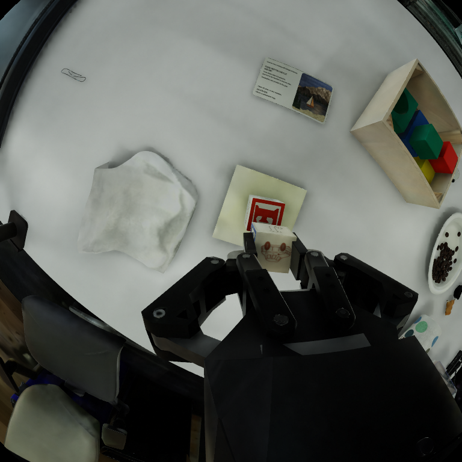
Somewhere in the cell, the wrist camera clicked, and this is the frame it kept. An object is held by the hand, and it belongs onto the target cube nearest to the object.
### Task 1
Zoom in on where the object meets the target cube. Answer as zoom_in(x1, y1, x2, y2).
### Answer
zoom_in(180, 180, 300, 300)
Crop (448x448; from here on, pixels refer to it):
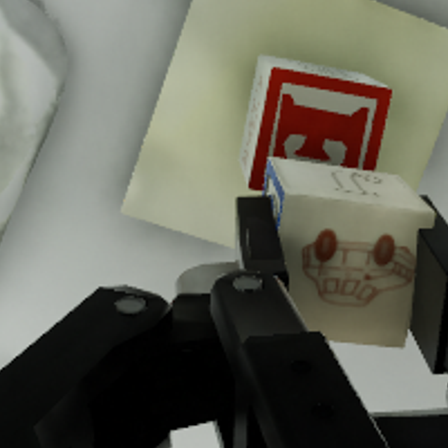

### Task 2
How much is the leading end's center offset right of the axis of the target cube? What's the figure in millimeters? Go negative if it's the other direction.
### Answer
-0.3

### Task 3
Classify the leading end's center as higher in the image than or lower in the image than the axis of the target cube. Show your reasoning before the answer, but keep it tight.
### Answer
Leading end at x=322, y=226, target cube at x=320, y=139
Gap along the axis ≈ 7.3 mm
Pushed straight on, it lands at x=316, y=218
Its miss has a component of 79.1 px down in the image
Scale that way ≈ 4.18 px/mm
Offset = 79.1 / 4.18 = 18.9 mm
Answer: lower

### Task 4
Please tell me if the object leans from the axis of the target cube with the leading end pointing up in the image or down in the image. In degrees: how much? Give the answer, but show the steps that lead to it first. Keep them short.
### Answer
Leading end at x=322, y=226
30 mm back along its center line: x=347, y=272
If it were straight, that would be at x=350, y=268
The difference has a component of 3.0 px down in the image
At about 4.91 px/mm, that's 3.0 / 4.91 = 0.6 mm
Its rear end leans asin(0.6 / 30) = 1° that way, so its leading end points up in the image
Answer: up, 1°

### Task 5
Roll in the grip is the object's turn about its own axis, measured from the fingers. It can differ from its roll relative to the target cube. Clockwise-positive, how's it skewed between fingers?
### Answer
+8°

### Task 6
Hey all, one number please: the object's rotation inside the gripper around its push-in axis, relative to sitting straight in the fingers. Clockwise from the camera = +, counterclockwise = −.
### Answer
8°
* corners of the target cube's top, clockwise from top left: x=270, y=64, x=393, y=88, x=367, y=210, x=246, y=190
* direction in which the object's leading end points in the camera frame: [-0.01, -0.25, 0.97]
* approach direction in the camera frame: [-0.03, -0.23, 0.97]
